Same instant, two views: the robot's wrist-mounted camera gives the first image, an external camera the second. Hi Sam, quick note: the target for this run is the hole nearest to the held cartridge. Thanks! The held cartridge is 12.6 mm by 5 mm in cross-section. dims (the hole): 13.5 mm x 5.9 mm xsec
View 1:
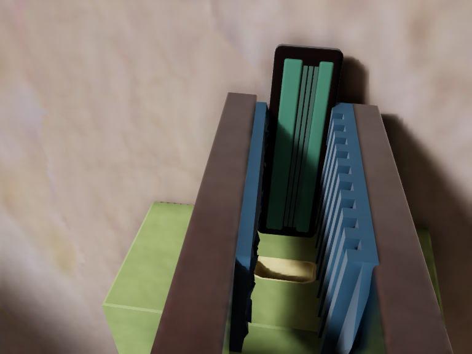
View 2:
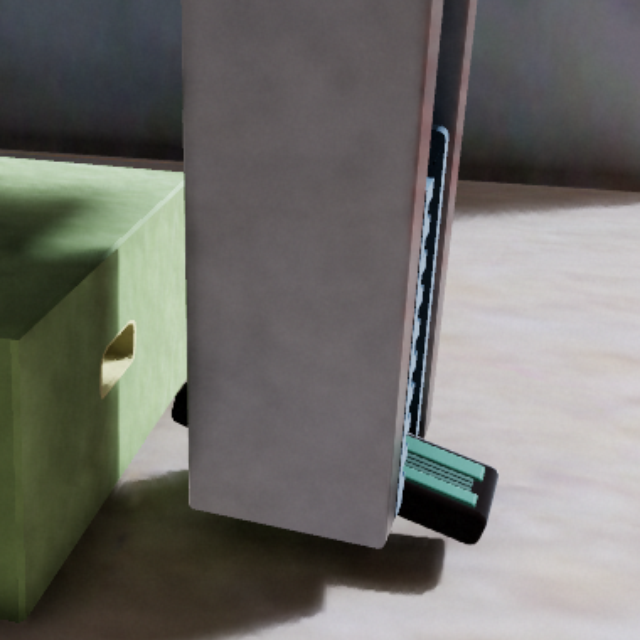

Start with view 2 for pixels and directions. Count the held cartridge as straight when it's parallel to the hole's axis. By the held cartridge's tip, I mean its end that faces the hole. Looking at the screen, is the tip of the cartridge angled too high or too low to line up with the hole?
Too high

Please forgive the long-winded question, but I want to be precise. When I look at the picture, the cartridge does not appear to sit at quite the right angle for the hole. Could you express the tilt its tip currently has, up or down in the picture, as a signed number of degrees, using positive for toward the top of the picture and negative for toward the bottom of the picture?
+14°

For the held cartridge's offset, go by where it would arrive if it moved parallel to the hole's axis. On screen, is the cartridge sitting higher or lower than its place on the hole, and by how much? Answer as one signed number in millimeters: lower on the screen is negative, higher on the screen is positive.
-2.5 mm

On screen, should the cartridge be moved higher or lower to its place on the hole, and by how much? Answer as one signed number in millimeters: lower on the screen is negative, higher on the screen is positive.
+2.5 mm

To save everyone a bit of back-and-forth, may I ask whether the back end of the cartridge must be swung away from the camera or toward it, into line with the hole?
Toward

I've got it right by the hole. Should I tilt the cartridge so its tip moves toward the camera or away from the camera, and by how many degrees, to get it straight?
Tip away from the camera, 2°

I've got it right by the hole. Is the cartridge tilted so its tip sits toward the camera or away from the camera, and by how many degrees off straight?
Tip toward the camera, 2°

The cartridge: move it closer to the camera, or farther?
Closer

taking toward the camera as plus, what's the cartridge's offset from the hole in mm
-0.9 mm
